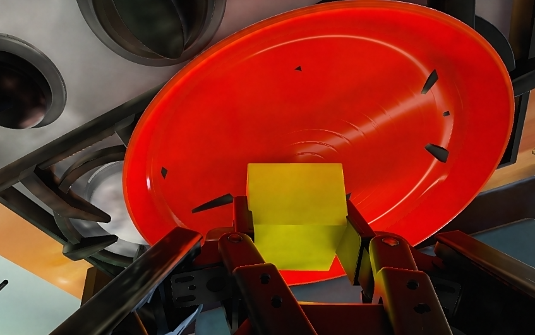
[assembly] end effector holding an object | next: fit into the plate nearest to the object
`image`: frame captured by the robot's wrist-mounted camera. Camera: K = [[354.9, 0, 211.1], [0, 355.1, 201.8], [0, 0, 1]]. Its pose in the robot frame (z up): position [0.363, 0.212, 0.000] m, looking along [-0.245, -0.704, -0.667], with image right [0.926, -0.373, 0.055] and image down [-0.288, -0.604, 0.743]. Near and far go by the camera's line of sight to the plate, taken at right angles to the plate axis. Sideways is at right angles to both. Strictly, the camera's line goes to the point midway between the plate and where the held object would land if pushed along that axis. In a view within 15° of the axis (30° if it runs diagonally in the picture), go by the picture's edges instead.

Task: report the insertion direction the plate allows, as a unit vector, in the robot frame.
[0.00, 0.00, -1.00]
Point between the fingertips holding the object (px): x=289, y=214
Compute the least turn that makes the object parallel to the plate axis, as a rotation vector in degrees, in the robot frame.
[-1, 6, 0]
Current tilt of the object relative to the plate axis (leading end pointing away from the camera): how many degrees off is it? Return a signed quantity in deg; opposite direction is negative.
-1
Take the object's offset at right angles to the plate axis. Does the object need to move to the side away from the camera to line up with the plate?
Yes
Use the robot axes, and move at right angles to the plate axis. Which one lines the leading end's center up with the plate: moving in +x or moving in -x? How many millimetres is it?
+x, 7.4 mm
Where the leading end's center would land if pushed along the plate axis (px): x=286, y=183
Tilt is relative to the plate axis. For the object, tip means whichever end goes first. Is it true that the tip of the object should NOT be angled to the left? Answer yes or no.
no
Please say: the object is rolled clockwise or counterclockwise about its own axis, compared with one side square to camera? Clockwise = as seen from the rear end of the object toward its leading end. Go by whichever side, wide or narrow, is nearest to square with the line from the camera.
Clockwise
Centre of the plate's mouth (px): x=306, y=196
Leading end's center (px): x=288, y=192
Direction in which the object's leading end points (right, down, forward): [0.04, -0.78, 0.62]
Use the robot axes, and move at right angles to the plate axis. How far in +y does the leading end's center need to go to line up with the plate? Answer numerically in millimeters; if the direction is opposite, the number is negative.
-14.4
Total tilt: 6°
